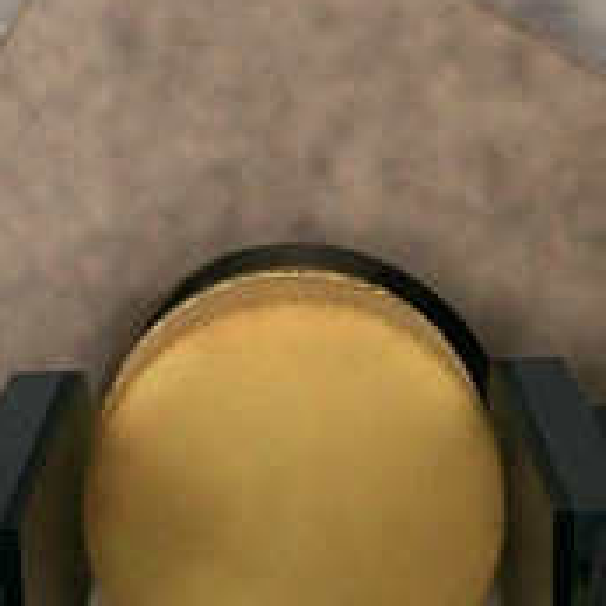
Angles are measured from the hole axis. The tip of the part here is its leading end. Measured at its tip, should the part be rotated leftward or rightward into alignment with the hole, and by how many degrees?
Rightward, 10°

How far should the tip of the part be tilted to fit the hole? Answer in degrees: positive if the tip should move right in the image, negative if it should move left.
+10°

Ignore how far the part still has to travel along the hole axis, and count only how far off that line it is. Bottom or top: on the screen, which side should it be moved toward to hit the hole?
bottom

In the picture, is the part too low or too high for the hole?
It's too high in the picture.

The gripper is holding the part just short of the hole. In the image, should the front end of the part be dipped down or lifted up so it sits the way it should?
down

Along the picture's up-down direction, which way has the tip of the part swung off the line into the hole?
Upward
